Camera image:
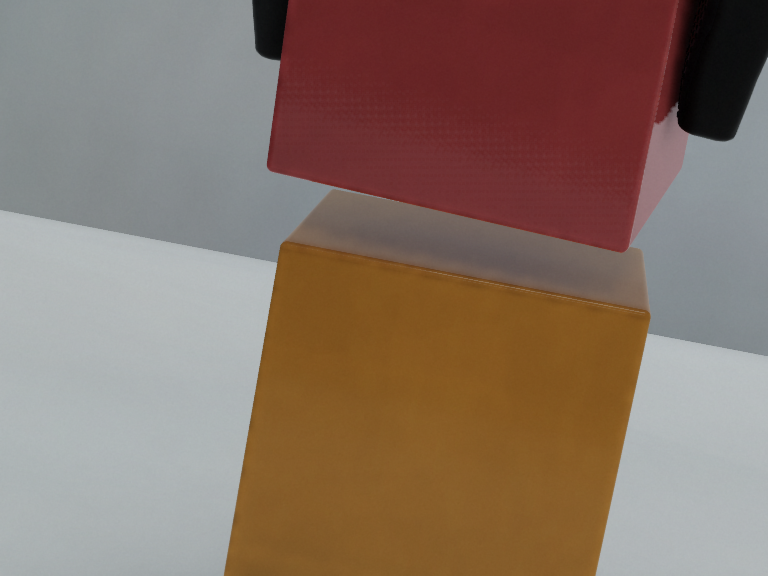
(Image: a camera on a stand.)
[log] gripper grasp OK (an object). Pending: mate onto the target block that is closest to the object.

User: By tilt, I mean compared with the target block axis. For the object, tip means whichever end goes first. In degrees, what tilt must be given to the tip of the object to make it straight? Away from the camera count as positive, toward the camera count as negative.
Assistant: -7°
